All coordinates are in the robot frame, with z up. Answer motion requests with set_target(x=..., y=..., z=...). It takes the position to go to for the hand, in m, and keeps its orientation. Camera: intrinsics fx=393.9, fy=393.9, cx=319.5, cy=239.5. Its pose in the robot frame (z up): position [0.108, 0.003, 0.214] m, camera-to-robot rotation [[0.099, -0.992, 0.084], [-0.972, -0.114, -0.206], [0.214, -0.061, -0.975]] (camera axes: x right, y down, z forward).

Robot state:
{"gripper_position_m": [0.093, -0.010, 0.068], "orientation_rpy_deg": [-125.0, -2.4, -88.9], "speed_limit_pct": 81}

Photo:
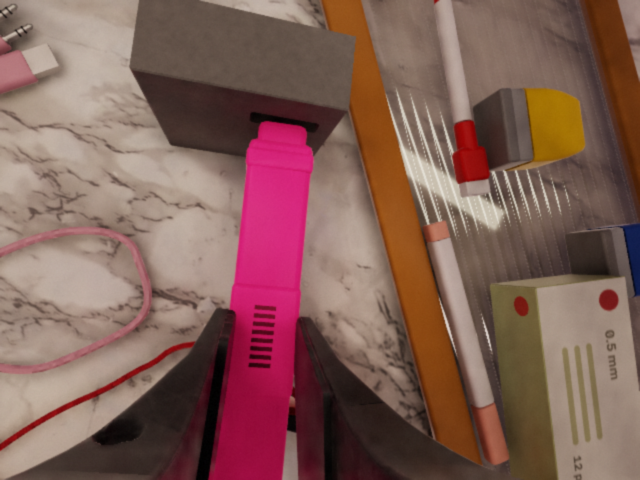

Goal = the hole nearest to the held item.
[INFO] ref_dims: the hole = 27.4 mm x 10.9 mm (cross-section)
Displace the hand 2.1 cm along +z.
set_target(x=0.093, y=-0.010, z=0.089)
